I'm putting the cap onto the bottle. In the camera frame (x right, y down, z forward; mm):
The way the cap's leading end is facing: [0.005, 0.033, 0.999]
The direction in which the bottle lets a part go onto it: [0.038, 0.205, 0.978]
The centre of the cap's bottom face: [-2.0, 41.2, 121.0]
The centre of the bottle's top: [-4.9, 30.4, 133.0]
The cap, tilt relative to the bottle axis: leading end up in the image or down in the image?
up
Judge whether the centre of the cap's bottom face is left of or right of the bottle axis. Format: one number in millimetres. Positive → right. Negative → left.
3.3
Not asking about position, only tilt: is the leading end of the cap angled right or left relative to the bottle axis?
left
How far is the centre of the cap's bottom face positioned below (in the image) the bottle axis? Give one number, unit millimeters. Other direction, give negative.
13.0
